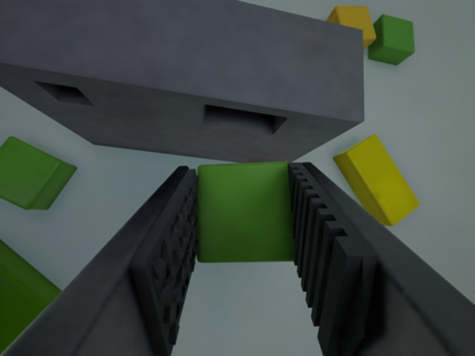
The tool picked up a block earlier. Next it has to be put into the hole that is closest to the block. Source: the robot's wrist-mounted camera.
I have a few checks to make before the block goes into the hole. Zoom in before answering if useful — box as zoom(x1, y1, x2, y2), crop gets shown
zoom(130, 50, 380, 300)
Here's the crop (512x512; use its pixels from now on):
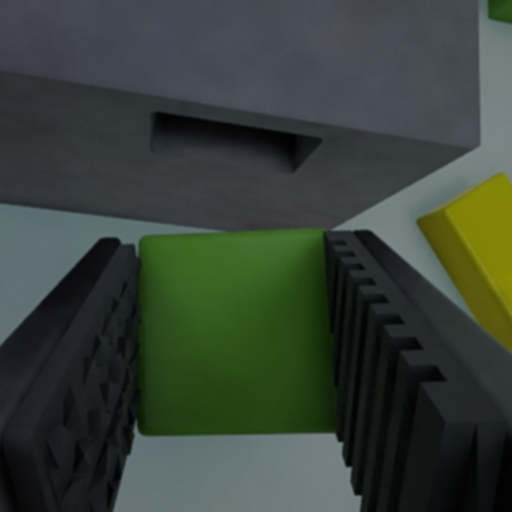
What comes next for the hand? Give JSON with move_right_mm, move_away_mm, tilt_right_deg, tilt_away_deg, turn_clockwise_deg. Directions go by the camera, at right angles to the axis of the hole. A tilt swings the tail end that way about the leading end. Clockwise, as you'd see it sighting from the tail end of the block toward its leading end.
{"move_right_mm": -2.1, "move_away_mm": 5.2, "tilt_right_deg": -7, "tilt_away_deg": 1, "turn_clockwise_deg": 13}
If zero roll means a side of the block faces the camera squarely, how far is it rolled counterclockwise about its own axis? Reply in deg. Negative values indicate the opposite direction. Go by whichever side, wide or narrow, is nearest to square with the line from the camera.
1
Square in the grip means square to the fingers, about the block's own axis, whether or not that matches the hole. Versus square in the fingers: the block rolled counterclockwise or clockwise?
Counterclockwise
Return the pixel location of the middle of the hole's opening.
(230, 146)
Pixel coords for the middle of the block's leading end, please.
(234, 242)
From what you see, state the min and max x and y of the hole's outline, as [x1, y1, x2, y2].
[150, 110, 325, 174]
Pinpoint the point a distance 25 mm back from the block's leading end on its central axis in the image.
(240, 399)
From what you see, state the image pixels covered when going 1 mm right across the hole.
5.4
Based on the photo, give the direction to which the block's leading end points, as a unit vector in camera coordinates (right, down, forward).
[-0.03, -0.98, 0.18]
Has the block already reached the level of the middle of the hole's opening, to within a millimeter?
No
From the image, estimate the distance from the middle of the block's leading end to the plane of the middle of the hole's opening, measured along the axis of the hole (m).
0.019 m
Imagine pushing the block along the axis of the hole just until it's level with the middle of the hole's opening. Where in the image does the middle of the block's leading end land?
(243, 134)
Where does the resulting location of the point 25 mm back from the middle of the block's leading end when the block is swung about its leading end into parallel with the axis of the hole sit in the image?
(221, 398)
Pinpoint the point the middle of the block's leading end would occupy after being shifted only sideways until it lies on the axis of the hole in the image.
(221, 247)
